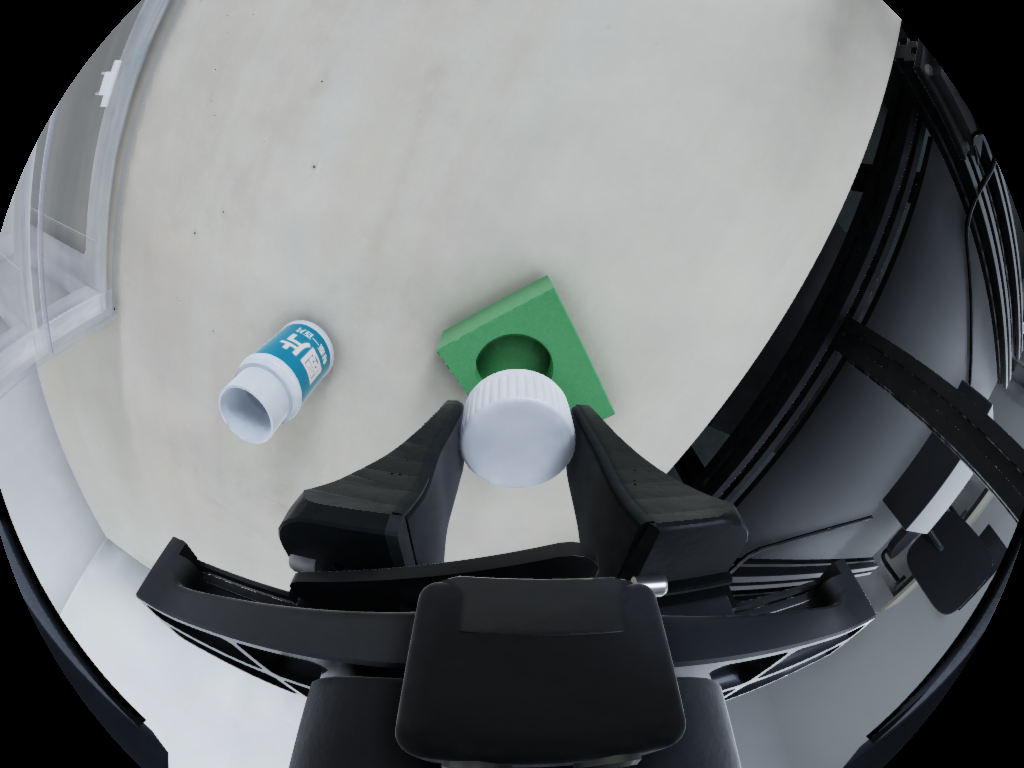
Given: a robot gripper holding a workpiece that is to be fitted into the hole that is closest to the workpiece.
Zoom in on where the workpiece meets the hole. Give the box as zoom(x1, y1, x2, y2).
zoom(340, 240, 630, 530)
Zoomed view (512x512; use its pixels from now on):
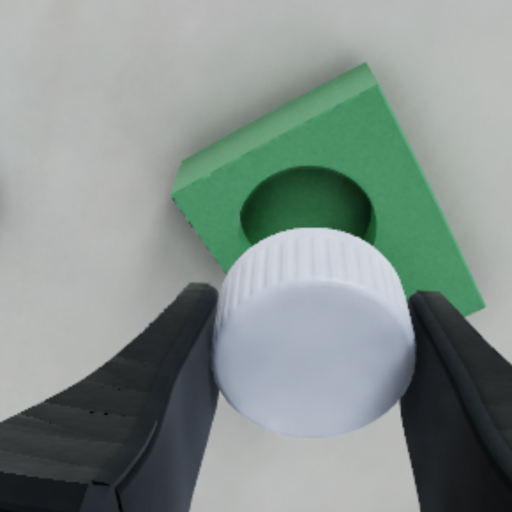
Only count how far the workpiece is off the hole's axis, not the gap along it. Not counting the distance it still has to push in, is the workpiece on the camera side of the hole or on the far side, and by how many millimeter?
On the camera side, 10.4 mm.
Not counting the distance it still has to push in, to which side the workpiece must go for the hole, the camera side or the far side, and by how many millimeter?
To the far side, 10.4 mm.
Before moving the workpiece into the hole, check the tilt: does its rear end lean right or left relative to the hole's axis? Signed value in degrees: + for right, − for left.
-1
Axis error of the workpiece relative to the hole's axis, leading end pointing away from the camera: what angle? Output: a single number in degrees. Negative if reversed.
+1
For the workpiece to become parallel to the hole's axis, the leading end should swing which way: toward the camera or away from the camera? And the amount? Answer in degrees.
toward, 1°
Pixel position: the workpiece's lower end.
(311, 309)
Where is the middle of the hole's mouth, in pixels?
(307, 230)
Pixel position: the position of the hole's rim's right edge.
(376, 224)
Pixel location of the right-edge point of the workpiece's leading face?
(403, 301)
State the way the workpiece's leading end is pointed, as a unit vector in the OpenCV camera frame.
[-0.02, -0.48, 0.88]
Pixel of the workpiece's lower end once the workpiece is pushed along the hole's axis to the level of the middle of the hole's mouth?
(301, 195)
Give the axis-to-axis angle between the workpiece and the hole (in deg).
2°
